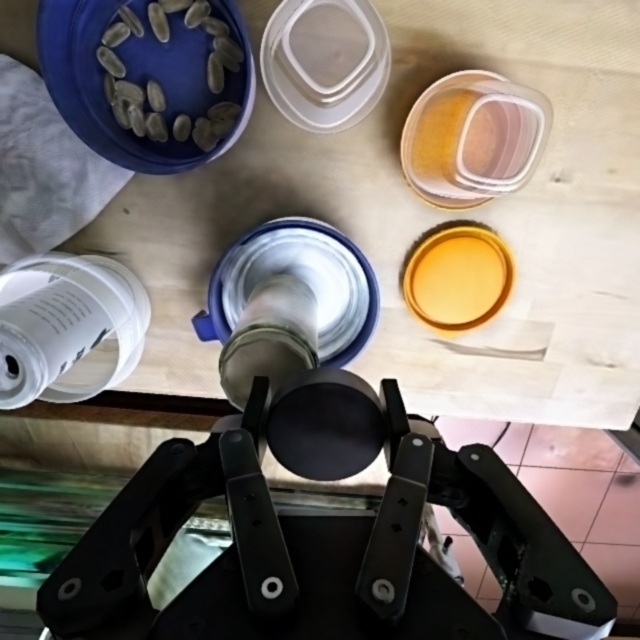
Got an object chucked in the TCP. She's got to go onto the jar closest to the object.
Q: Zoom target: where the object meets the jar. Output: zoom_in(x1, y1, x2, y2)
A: zoom_in(110, 240, 410, 540)
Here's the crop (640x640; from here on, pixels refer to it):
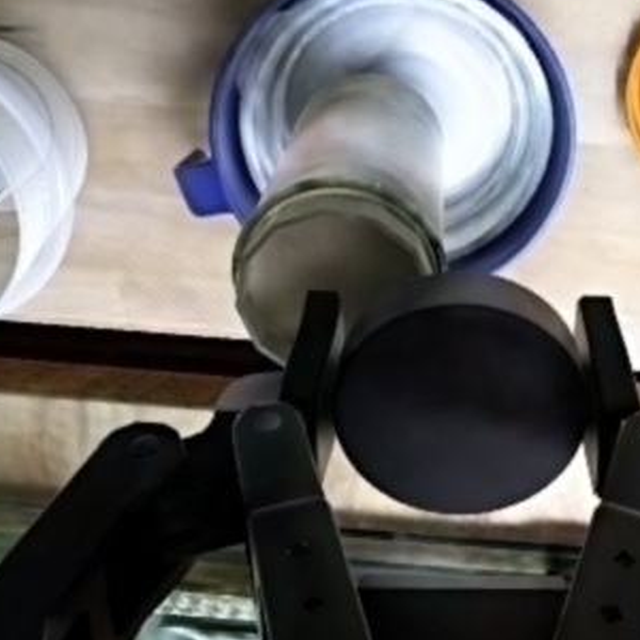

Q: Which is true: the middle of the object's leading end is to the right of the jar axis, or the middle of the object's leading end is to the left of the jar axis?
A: right

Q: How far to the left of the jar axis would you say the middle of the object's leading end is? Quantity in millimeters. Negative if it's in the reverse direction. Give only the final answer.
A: -27.9
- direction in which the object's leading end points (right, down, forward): [0.01, -0.37, 0.93]
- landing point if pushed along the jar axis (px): [458, 334]
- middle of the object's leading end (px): [459, 378]
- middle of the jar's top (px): [334, 300]

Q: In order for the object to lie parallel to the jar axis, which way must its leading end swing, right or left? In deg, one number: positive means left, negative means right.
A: 0.7
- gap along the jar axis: 16.7 mm

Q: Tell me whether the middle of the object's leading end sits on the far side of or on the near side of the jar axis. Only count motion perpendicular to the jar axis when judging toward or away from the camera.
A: far side

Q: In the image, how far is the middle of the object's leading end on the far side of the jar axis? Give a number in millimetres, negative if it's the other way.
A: 5.9
